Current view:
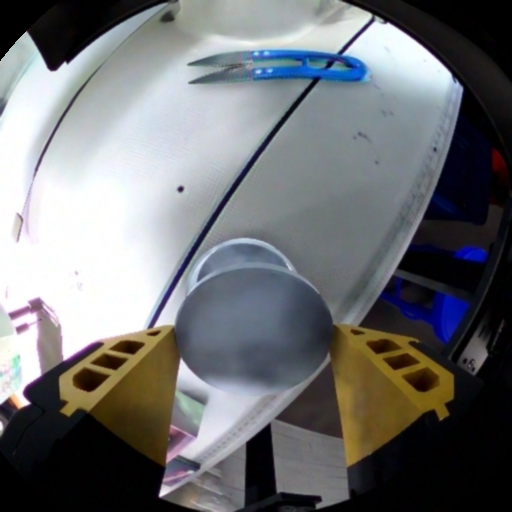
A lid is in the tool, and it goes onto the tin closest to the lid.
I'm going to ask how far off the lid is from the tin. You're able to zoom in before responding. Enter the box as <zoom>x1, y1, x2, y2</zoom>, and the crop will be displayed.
<zoom>90, 140, 370, 420</zoom>
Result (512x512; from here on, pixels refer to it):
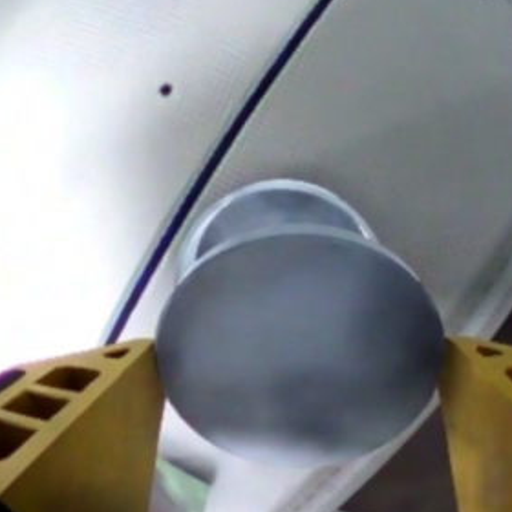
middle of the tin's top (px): (280, 292)
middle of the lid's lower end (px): (299, 357)
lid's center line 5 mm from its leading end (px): (299, 370)
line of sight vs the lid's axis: 35°
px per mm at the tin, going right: 3.4
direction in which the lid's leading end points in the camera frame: [-0.01, -0.26, 0.97]
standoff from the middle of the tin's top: 24.9 mm
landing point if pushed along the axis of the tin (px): (299, 320)
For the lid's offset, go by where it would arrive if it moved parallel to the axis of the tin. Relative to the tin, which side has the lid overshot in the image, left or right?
Right
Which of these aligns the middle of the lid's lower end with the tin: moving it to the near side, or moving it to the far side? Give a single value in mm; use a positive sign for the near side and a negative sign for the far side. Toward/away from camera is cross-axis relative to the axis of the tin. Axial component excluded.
8.4
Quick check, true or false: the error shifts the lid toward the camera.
False
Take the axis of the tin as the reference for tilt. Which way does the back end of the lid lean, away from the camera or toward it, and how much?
Away from the camera, 8 degrees.
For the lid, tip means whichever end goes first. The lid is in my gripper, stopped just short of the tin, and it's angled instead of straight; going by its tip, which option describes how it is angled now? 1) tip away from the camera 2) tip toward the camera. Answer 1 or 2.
2
